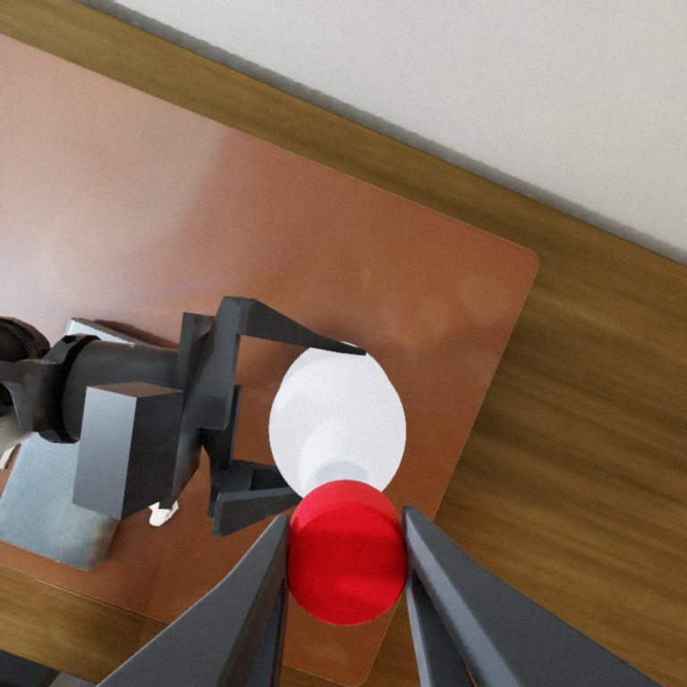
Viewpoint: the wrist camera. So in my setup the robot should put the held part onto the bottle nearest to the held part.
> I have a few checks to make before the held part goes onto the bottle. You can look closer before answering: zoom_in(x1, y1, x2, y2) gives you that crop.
zoom_in(230, 390, 440, 600)
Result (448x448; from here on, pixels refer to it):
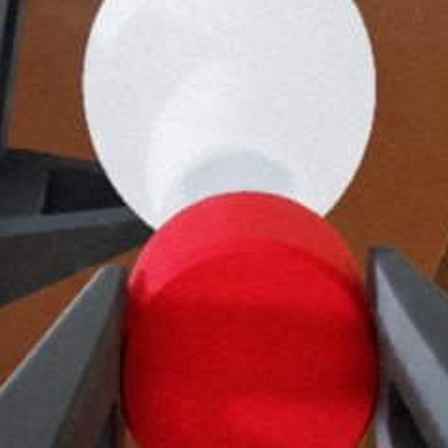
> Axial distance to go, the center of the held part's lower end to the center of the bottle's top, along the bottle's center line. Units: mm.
20 mm
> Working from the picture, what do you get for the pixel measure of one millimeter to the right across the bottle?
6.5
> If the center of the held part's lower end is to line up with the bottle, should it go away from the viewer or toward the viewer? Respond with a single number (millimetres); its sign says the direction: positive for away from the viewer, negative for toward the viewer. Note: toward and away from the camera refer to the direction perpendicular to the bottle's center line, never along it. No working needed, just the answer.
-3
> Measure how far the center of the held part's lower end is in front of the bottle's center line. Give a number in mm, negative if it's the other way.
-3
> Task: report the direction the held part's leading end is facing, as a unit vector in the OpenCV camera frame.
[-0.03, -0.03, 1.00]
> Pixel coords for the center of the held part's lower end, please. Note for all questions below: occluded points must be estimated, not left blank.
[245, 307]
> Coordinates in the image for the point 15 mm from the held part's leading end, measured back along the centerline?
[250, 374]
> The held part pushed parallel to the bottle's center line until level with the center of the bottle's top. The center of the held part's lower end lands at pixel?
[241, 241]
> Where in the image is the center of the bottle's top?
[239, 221]
